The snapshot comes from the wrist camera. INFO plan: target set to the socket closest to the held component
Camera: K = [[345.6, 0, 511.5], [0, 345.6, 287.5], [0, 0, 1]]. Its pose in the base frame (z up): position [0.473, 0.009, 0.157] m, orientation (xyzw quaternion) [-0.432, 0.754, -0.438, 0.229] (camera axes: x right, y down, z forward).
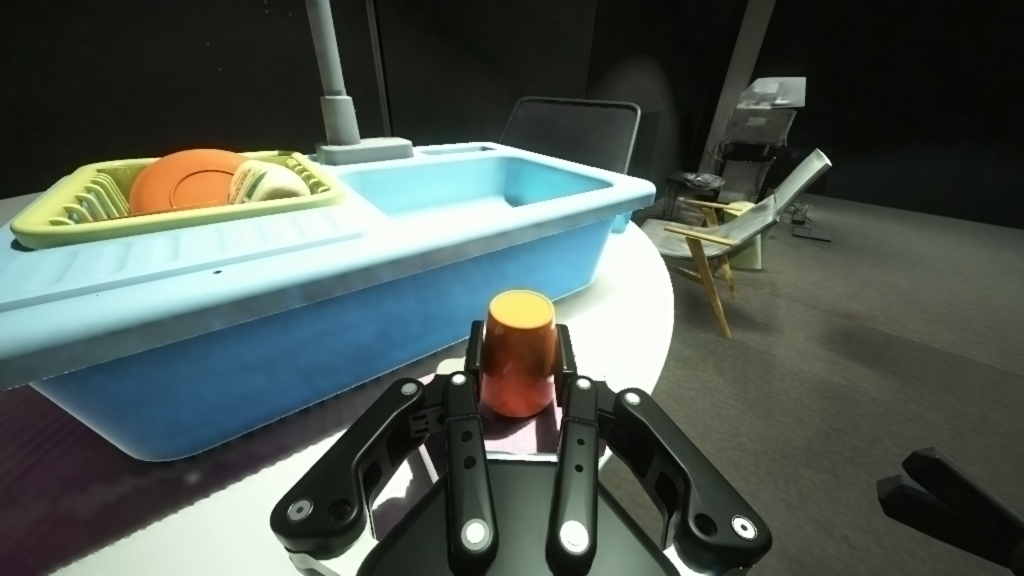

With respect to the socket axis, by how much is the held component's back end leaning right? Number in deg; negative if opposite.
1
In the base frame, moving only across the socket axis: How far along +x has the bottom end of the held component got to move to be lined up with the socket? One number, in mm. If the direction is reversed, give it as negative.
2.2
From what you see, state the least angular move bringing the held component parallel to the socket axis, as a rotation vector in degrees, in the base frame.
[0, 2, 0]
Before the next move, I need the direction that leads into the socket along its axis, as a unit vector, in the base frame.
[0.00, 0.00, -1.00]
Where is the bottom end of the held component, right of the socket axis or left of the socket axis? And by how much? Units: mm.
Right, 3.8 mm
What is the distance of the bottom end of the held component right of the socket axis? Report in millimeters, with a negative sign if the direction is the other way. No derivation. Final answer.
3.8
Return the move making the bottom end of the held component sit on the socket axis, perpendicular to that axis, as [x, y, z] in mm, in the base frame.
[2.2, 3.1, 0.0]
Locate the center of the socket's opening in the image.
(509, 389)
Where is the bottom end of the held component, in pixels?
(516, 386)
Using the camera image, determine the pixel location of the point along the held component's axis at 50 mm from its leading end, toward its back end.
(521, 312)
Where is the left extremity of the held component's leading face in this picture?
(479, 384)
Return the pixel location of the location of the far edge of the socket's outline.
(510, 362)
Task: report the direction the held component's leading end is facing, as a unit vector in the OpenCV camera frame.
[-0.04, 0.85, 0.53]
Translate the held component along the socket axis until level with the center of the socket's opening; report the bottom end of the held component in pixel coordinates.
(516, 390)
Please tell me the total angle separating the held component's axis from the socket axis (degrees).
2°
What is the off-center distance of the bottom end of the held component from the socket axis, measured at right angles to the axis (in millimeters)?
3.8 mm
